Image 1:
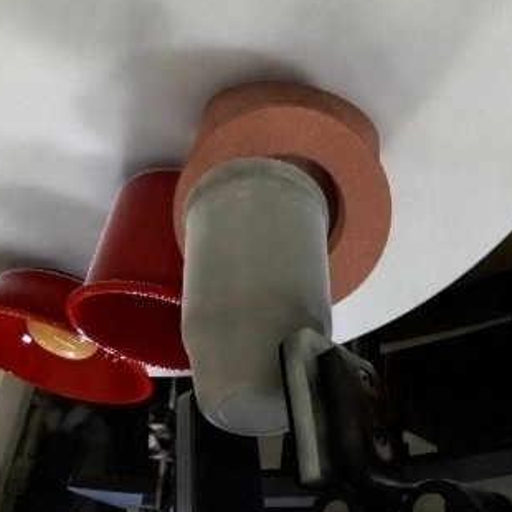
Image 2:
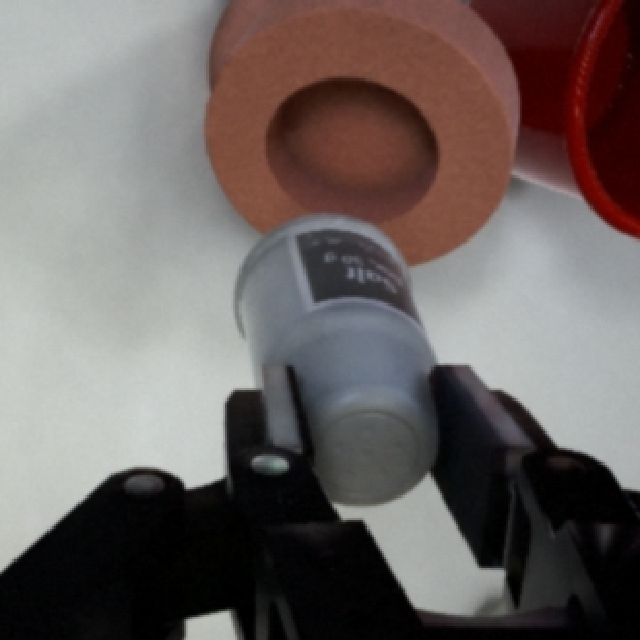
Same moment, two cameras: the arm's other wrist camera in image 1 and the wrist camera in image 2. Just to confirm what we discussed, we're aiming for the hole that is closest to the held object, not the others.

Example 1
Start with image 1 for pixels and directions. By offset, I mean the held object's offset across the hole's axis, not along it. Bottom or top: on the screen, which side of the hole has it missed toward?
top
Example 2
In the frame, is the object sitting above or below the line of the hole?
Above
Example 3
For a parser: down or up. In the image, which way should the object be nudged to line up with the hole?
down
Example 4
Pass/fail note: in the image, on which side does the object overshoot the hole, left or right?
Left
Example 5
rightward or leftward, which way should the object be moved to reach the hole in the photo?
rightward
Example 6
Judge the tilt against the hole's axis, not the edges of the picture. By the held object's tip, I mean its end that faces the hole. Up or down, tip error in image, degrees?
Up 27.4°
